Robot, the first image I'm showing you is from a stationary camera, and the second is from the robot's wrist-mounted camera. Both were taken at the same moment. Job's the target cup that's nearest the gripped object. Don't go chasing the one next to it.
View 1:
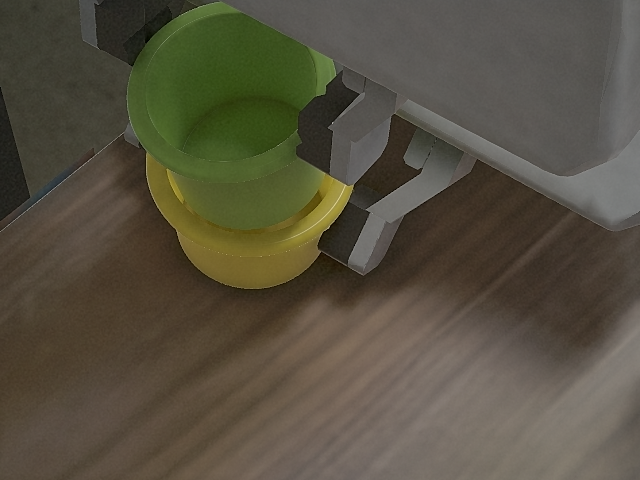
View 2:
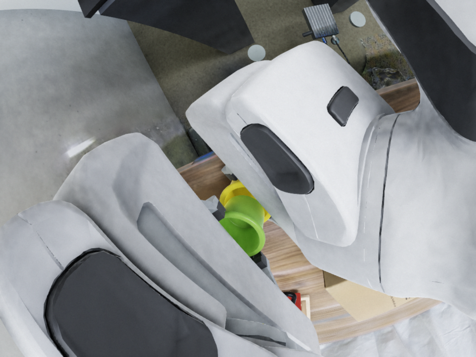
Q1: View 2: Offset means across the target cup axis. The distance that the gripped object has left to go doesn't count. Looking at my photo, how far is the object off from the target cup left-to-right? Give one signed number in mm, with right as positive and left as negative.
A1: -0.7 mm
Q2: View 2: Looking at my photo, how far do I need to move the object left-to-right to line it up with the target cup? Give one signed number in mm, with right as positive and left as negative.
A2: +0.7 mm
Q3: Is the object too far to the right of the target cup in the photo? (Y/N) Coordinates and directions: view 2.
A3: N
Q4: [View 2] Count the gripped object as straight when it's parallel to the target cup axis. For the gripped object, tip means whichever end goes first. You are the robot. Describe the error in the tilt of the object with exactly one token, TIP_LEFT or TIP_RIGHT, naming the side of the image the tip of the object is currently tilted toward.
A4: TIP_RIGHT
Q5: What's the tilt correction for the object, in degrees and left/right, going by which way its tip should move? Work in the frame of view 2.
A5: 7° left
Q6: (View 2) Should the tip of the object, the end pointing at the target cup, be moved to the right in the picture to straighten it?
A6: No
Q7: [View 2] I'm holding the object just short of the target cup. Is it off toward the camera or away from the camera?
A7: It's off away from the camera.
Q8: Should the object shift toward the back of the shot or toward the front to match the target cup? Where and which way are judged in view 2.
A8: Toward the front
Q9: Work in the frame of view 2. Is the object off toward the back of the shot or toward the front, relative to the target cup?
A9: Toward the back
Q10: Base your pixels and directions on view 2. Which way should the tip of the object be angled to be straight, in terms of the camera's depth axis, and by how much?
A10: Toward the camera, 2°
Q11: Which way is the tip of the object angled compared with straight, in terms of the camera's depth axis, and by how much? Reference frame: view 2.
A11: Away from the camera, 2°
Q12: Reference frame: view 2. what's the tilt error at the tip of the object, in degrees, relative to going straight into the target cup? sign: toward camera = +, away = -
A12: -2°
